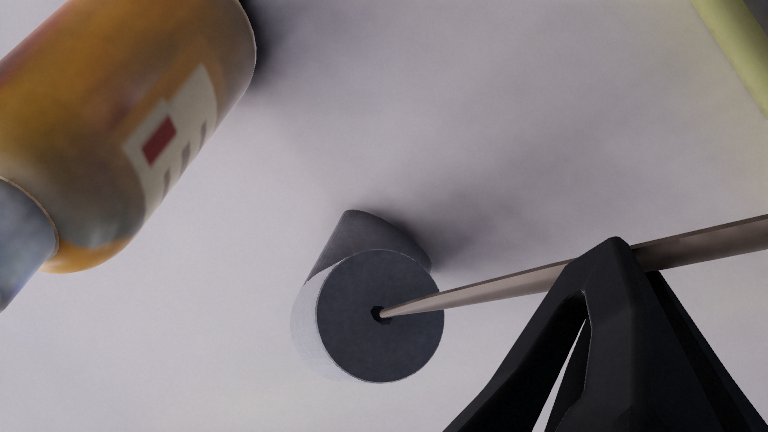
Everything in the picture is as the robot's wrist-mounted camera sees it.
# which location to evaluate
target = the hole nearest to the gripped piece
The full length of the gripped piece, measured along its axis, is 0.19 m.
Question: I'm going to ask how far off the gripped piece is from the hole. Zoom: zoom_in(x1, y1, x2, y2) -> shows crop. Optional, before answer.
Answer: zoom_in(310, 270, 420, 380)
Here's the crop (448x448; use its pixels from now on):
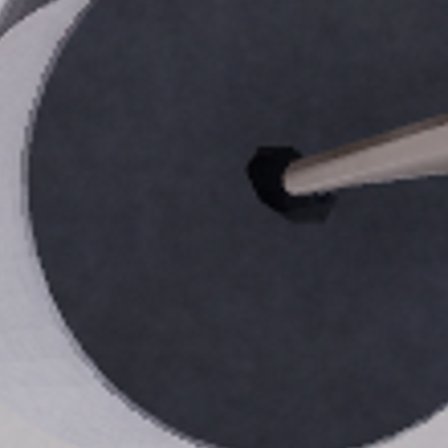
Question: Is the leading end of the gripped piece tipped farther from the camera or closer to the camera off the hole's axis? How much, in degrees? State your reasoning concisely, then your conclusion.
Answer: Leading end at [298, 176]
20 mm back along its center line: [413, 152]
If it were straight, that would be at [373, 158]
The difference has a component of 41.4 px farther from the camera
At about 13.3 px/mm, that's 41.4 / 13.3 = 3.1 mm
Its back end leans asin(3.1 / 20) = 9° that way, so its leading end points closer to the camera
Answer: 9° closer
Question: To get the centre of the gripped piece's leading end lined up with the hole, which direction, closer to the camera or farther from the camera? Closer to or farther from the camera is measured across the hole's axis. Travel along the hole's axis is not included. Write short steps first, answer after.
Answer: Leading end at [298, 176], hole at [291, 184]
Gap along the axis ≈ 14.5 mm
Pushed straight in, it lands at [249, 188]
Its miss has a component of 41.6 px closer to the camera
Scale that way ≈ 11.96 px/mm
Offset = 41.6 / 11.96 = 3.5 mm
Answer: farther
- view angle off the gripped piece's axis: 25°
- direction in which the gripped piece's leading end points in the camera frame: [-0.41, 0.18, 0.89]
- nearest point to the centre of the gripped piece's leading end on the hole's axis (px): [341, 172]
